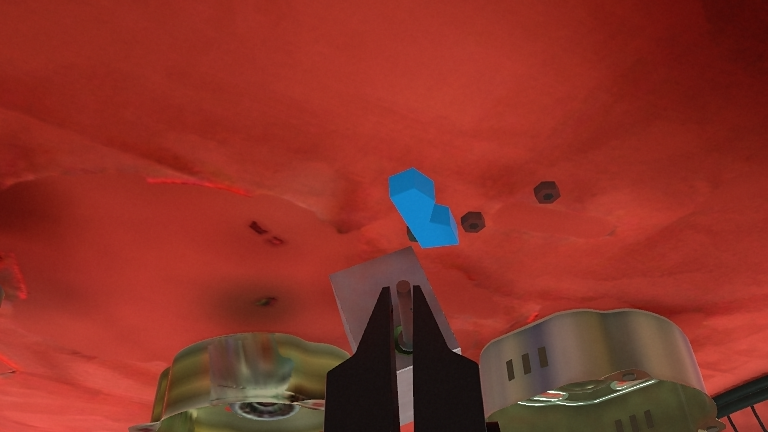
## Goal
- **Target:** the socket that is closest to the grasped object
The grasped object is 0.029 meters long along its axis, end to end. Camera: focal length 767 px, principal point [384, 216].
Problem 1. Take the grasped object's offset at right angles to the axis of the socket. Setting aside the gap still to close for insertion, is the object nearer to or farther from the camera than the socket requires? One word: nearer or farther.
nearer

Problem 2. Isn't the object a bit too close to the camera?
Yes
